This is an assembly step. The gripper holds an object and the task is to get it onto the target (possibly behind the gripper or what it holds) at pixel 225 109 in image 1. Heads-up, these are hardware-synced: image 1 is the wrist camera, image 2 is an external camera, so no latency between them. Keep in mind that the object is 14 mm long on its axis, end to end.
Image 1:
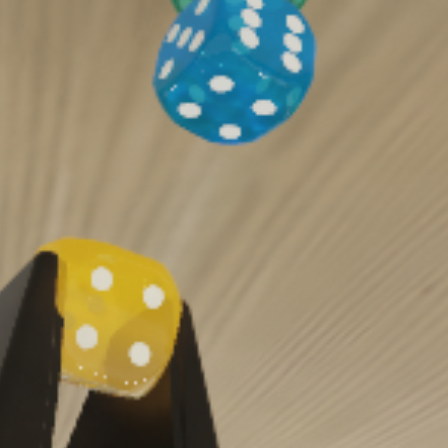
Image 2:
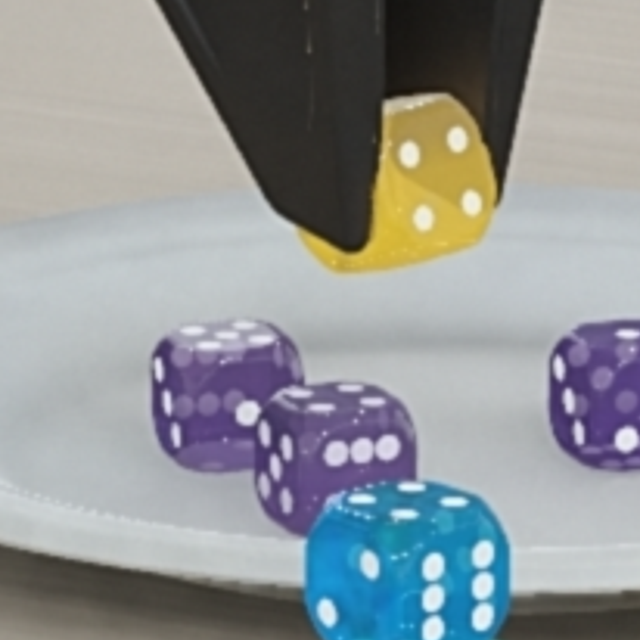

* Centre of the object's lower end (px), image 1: (107, 257)
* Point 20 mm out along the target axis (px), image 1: (204, 257)
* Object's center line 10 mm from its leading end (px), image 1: (84, 345)
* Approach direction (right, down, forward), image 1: [0.23, -0.84, 0.48]
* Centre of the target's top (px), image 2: (408, 500)
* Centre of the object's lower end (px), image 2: (407, 258)
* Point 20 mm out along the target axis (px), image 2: (411, 287)
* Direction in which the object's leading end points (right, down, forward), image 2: [0.21, 0.97, 0.14]
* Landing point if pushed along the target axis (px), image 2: (404, 466)
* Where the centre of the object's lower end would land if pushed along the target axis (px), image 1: (137, 118)
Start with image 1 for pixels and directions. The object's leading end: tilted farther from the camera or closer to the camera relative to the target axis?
Closer
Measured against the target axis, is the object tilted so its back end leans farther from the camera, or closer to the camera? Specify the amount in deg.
Farther, 15°
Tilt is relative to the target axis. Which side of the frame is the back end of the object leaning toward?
Left
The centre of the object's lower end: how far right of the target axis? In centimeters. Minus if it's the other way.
-1.00
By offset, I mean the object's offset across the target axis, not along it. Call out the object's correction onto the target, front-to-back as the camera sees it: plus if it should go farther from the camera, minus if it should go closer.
-4.1 mm
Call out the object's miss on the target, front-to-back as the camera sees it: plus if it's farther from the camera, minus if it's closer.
+4.1 mm
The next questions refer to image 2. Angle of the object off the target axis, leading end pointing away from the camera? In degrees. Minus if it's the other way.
-8
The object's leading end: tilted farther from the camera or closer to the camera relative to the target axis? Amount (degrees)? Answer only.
Closer, 8°
